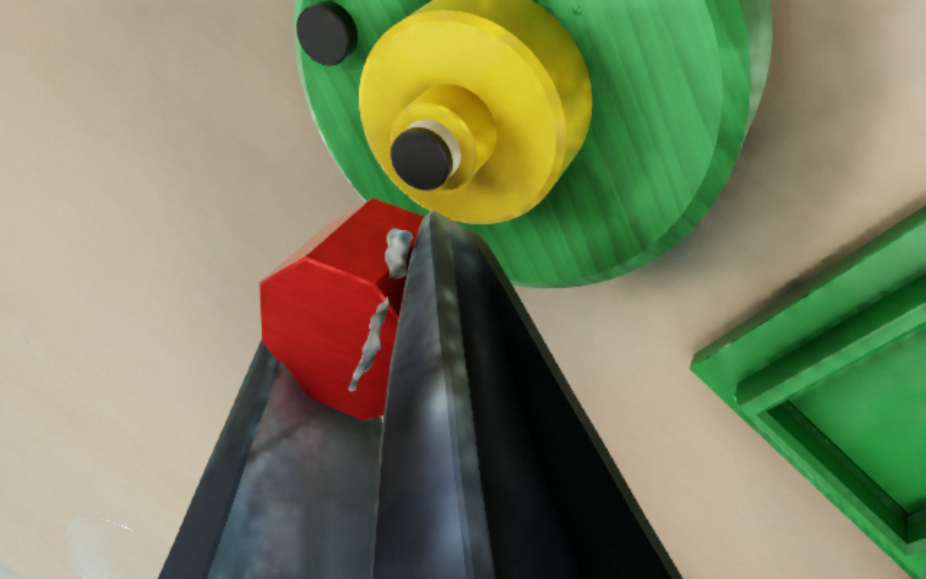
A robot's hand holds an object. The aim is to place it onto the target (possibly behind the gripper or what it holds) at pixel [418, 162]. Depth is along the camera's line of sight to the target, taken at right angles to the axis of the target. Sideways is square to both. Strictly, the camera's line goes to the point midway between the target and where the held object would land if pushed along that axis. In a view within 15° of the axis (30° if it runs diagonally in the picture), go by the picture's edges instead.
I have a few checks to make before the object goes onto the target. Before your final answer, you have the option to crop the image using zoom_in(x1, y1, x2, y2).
zoom_in(250, 80, 620, 450)
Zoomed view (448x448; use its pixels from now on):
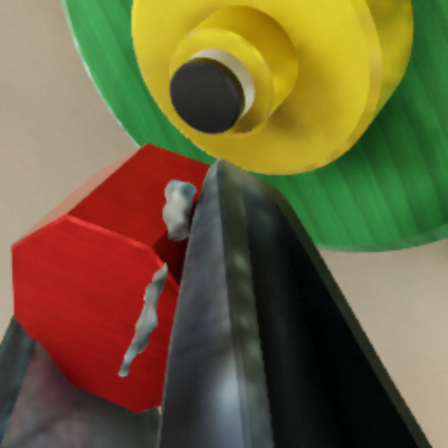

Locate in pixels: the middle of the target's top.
(203, 100)

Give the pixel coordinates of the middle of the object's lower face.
(180, 238)

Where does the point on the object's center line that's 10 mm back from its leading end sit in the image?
(129, 292)

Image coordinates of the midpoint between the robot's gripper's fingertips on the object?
(161, 234)

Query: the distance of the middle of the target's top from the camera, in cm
10.8 cm

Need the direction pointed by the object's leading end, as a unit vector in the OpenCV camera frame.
[0.42, -0.51, 0.75]

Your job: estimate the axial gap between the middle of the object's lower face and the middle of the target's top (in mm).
8.9 mm

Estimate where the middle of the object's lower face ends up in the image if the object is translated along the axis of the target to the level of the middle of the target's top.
(219, 195)

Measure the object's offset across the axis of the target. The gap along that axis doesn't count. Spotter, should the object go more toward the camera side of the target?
Yes

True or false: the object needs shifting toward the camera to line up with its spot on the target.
True

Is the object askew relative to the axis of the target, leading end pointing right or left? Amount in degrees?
right, 1°
